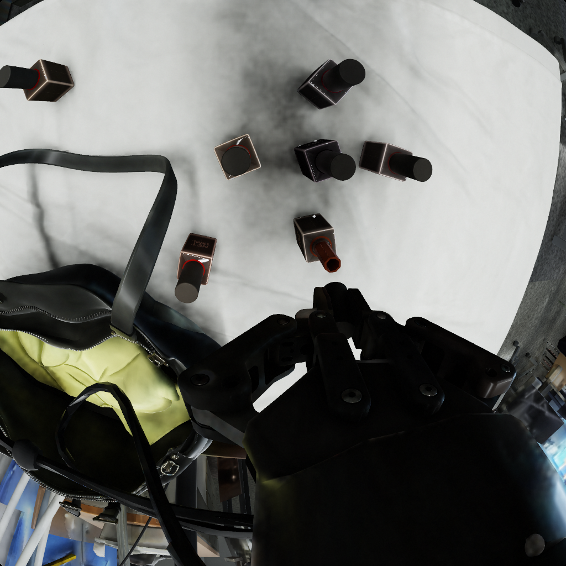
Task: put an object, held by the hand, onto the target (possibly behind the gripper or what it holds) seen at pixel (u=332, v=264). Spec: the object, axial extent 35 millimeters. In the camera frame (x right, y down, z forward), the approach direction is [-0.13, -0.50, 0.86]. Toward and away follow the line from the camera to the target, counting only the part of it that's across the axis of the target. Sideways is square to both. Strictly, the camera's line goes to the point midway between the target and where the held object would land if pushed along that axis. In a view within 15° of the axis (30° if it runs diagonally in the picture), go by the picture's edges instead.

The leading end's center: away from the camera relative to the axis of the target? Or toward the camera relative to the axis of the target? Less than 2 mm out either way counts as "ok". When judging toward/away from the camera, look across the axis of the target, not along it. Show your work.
Leading end at [334, 291], target at [332, 264]
Gap along the axis ≈ 20.0 mm
Pushed straight on, it lands at [326, 276]
Its miss has a component of 6.8 px away from the camera
Scale that way ≈ 1.2 px/mm
Offset = 6.8 / 1.2 = 5.7 mm
Answer: away
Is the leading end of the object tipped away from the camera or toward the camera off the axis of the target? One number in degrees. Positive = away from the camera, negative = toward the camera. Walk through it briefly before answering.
Leading end at [334, 291]
30 mm back along its center line: [339, 325]
If it were straight, that would be at [349, 319]
The difference has a component of 1.0 px away from the camera
At about 1.28 px/mm, that's 1.0 / 1.28 = 0.8 mm
Its rear end leans asin(0.8 / 30) = 2° that way, so its leading end points toward the camera
Answer: -2
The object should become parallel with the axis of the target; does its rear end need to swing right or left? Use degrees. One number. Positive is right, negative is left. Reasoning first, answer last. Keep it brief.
Leading end at [334, 291]
30 mm back along its center line: [339, 325]
If it were straight, that would be at [349, 319]
The difference has a component of 11.7 px left
At about 1.77 px/mm, that's 11.7 / 1.77 = 6.6 mm
Its rear end leans asin(6.6 / 30) = 13° that way, so its leading end points right
Answer: +13
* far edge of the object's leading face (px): [339, 300]
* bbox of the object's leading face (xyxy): [321, 281, 347, 301]
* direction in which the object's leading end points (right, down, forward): [0.04, -0.62, 0.78]
